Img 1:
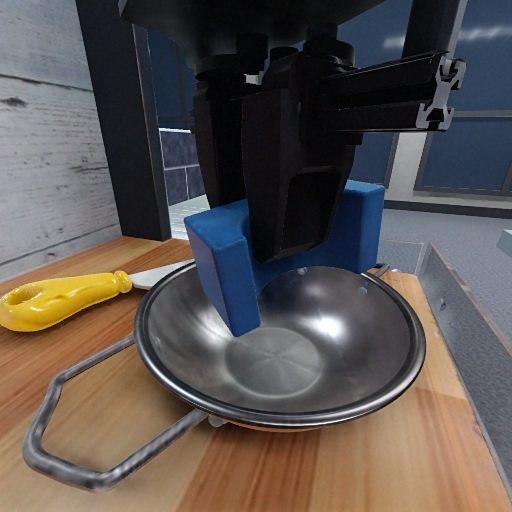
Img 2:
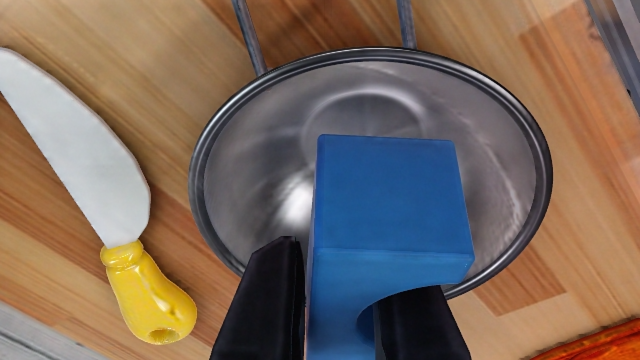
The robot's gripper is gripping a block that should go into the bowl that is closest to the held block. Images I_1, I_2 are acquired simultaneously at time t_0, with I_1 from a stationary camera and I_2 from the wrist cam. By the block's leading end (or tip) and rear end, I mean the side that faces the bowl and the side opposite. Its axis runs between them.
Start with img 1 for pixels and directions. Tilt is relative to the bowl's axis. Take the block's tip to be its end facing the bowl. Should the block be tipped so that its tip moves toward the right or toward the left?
Its tip should move toward the left.
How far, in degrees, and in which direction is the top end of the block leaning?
7.8° to the left
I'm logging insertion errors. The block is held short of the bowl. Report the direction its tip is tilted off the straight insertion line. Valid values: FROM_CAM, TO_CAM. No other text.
FROM_CAM
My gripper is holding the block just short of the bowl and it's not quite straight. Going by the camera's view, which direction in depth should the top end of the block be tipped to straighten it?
Away from the camera
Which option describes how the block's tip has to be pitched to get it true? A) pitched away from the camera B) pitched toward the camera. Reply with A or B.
B
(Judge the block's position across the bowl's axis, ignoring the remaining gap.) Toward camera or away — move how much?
3.4 mm toward the camera.
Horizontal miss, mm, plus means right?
4.5 mm
